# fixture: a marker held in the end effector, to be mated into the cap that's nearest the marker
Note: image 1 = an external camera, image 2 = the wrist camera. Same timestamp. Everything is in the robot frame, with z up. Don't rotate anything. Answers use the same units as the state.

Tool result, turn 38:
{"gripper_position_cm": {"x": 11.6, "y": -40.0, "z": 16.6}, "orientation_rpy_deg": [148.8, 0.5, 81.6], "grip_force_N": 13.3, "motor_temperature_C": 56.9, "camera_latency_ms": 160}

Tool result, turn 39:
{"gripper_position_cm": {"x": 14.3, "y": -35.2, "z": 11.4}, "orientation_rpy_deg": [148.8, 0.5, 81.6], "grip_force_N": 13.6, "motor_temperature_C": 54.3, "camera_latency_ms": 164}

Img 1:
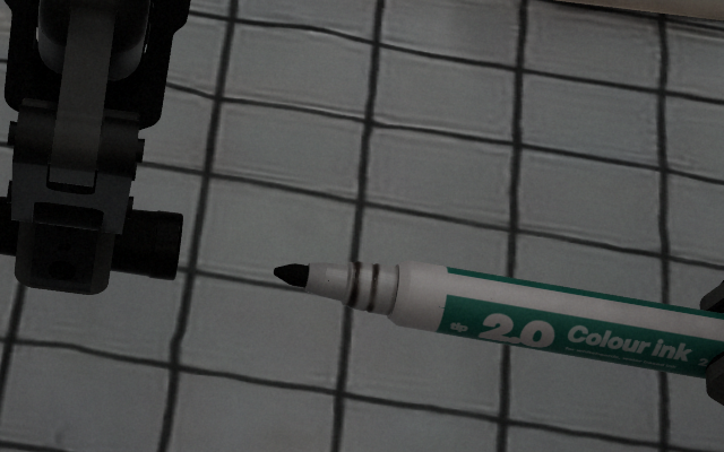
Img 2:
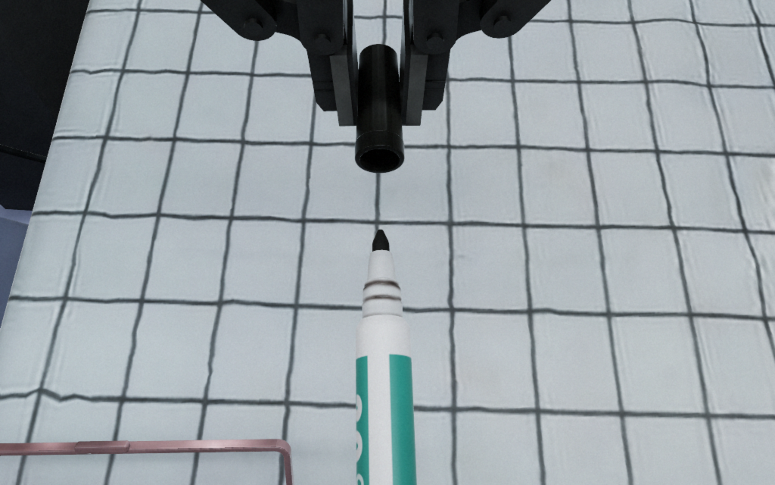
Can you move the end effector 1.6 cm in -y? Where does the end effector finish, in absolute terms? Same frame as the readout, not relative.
{"x": 14.3, "y": -36.8, "z": 11.4}

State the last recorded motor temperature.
54.3 C
